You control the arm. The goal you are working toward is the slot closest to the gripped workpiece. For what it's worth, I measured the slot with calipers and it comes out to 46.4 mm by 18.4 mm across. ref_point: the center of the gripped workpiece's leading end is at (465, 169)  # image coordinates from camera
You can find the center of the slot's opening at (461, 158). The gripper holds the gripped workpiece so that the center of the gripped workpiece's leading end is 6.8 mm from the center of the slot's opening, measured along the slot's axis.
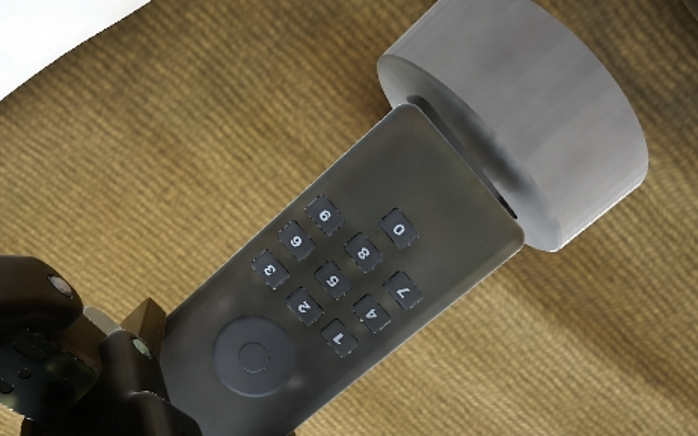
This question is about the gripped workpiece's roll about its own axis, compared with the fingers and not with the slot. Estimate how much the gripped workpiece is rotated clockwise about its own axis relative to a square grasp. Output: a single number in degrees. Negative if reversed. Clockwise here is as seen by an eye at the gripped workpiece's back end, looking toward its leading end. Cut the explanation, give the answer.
-13.0

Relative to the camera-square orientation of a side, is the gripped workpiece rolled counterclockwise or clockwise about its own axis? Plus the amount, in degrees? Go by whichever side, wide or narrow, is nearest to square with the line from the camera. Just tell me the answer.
Clockwise, 7.5°

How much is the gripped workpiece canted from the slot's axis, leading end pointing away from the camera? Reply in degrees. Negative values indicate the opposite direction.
0.2

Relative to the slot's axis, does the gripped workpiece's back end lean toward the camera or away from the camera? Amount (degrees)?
Toward, 0.2°

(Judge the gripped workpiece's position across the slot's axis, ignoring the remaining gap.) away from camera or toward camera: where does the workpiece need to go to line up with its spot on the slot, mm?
away from camera, 26 mm

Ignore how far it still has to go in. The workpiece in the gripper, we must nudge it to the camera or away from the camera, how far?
Away from the camera, 26 mm.

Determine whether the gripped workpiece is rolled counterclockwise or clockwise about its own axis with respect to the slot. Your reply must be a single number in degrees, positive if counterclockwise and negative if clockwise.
12.4

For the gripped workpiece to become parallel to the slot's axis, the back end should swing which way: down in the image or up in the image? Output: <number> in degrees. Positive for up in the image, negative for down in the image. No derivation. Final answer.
-0.8
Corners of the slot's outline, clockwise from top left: (402, 96), (423, 94), (522, 222), (493, 210)
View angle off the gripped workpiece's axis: 77.7°
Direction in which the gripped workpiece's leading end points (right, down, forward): [0.74, -0.65, -0.21]
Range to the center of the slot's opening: 17.2 cm
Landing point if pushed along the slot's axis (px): (488, 149)
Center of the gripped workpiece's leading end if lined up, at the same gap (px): (442, 174)
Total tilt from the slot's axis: 0.8°
